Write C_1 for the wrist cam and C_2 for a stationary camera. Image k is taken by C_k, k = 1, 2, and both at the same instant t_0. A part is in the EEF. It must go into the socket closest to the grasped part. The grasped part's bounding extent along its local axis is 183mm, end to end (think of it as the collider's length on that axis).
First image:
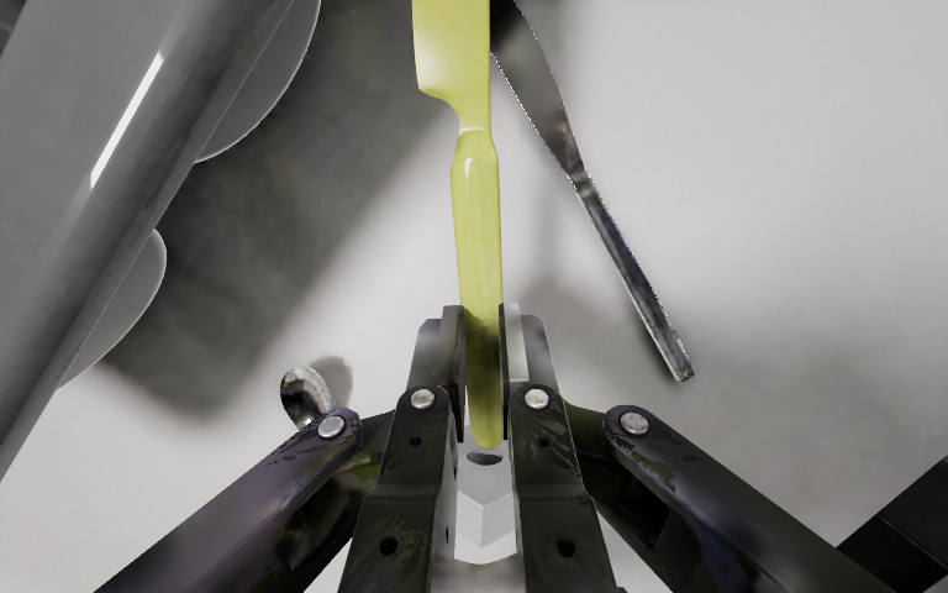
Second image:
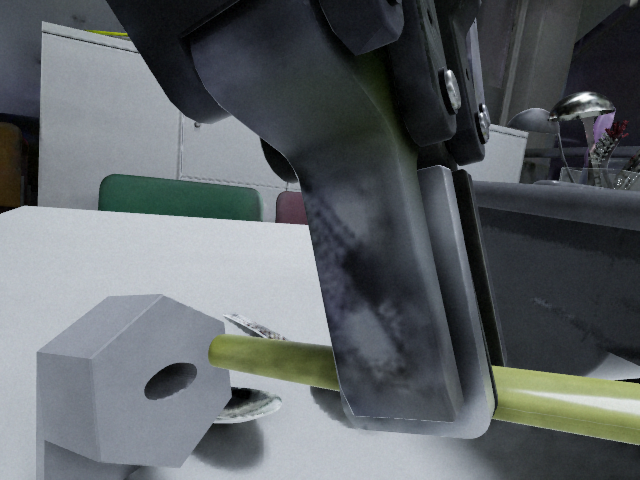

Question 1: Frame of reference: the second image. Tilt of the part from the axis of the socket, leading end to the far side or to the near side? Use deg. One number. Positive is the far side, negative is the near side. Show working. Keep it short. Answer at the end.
Leading end at [219, 349]
50 mm back along its center line: [445, 383]
If it were straight, that would be at [436, 365]
The difference has a component of 11.4 px to the far side
At about 2.14 px/mm, that's 11.4 / 2.14 = 5.3 mm
Its rear end leans asin(5.3 / 50) = 6° that way, so its leading end points to the near side
Answer: -6
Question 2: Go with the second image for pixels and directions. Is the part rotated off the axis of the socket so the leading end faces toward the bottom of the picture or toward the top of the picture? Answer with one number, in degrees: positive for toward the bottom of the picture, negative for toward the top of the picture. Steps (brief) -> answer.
Leading end at [219, 349]
50 mm back along its center line: [445, 383]
If it were straight, that would be at [436, 365]
The difference has a component of 15.2 px toward the bottom of the picture
At about 6.52 px/mm, that's 15.2 / 6.52 = 2.3 mm
Its rear end leans asin(2.3 / 50) = 3° that way, so its leading end points toward the top of the picture
Answer: -3
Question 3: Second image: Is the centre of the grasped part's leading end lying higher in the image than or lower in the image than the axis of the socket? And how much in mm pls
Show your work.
Leading end at [219, 349], socket at [172, 380]
Gap along the axis ≈ 20.1 mm
Pushed straight in, it lands at [166, 345]
Its miss has a component of 35.0 px toward the top of the picture
Scale that way ≈ 4.17 px/mm
Offset = 35.0 / 4.17 = 8.4 mm
Answer: Higher, 8.4 mm
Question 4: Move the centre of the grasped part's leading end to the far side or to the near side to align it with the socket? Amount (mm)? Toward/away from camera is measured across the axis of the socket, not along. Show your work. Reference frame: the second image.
The second image: leading end at [219, 349], socket at [172, 380]
The first image: leading end at [488, 442], socket at [484, 457]
Let g be the gap along the axis, d the offset away from the second image's camera, and s the offset downward in the second image
s ≈ -8.4 mm
In the second image it looks 8.2 mm out along the axis: 0.6 g + 0.8 d + 0.05 s = 8.2
In the first image it looks 0.9 mm across the axis (right is positive): -0.94 d + 0.35 s = 0.9
Solving: g = 19.8 mm, d = -4.1 mm
Answer: Far side, 4.1 mm
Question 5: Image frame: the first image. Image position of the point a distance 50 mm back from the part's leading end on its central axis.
[482, 326]
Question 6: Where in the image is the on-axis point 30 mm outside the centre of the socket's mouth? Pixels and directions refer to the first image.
[487, 405]
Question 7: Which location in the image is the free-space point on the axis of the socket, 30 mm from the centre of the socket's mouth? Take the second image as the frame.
[258, 394]
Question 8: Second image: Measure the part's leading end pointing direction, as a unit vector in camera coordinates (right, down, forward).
[-0.87, 0.02, 0.50]
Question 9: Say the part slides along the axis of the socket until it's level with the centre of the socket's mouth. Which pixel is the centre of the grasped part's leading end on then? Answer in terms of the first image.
[486, 476]
